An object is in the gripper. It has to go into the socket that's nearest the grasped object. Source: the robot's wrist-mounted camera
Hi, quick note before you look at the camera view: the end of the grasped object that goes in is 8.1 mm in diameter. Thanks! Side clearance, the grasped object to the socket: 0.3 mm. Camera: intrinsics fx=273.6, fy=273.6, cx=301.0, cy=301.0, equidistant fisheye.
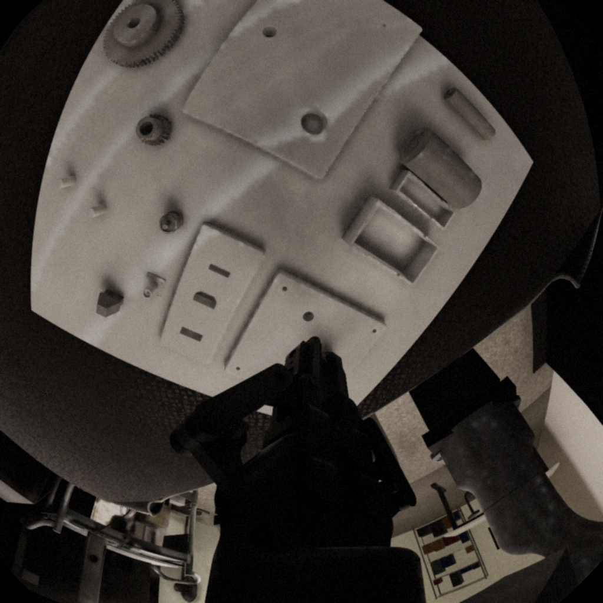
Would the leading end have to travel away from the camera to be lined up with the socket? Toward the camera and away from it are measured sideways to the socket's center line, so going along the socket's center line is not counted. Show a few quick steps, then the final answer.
Leading end at [314, 340], socket at [308, 316]
Gap along the axis ≈ 29.8 mm
Pushed straight in, it lands at [309, 319]
Its miss has a component of 2.5 px away from the camera
Scale that way ≈ 1.03 px/mm
Offset = 2.5 / 1.03 = 2.4 mm
Answer: No
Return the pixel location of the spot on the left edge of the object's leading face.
[308, 341]
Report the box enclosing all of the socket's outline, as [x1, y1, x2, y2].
[302, 311, 313, 321]
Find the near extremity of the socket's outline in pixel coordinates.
[307, 312]
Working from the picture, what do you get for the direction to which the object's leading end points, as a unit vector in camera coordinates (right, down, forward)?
[0.00, -0.41, 0.91]
